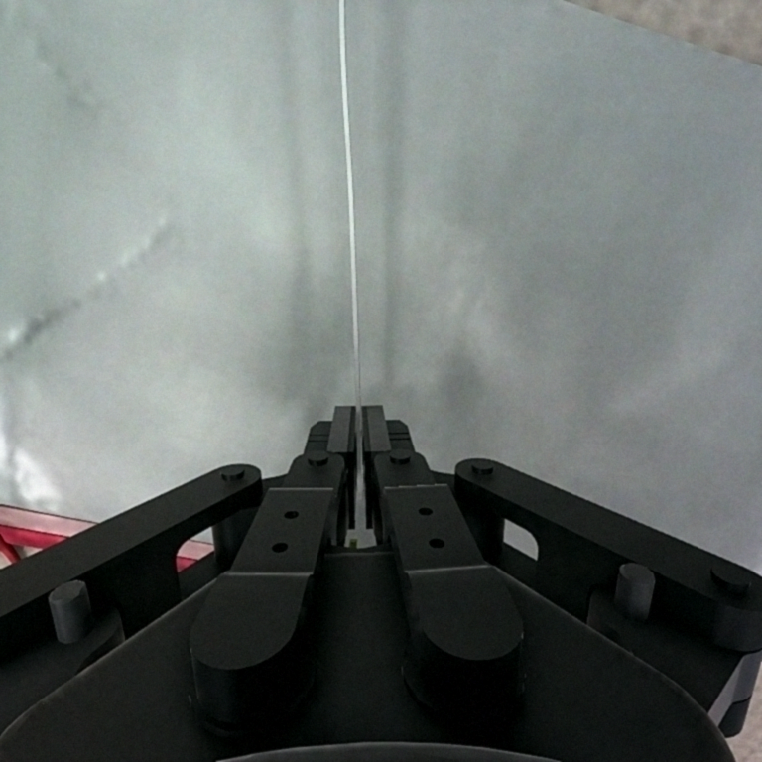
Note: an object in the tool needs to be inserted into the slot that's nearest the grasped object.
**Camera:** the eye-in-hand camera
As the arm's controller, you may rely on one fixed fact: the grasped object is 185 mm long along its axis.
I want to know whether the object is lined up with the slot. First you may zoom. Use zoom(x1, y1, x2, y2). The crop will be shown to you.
zoom(220, 370, 500, 650)
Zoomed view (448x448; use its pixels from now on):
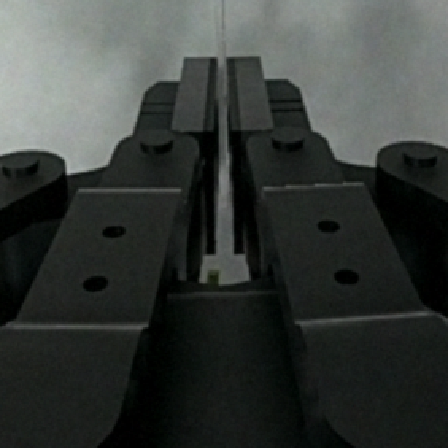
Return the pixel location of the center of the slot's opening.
(211, 295)
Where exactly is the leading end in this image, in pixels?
(224, 203)
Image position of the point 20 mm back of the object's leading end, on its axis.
(221, 118)
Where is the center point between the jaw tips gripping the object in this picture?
(222, 116)
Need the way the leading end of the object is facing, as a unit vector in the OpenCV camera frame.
[0.01, 0.94, 0.33]
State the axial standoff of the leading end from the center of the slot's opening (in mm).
18.9
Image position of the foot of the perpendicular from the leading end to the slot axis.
(210, 218)
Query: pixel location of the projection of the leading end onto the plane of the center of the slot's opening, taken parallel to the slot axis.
(224, 278)
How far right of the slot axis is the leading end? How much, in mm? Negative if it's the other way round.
2.9
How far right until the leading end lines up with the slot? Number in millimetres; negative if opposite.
-2.9
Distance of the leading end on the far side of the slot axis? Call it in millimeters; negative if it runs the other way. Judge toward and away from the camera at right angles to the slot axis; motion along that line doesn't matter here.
5.5
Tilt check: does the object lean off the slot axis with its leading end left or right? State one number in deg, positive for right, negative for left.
1
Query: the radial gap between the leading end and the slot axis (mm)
6.2
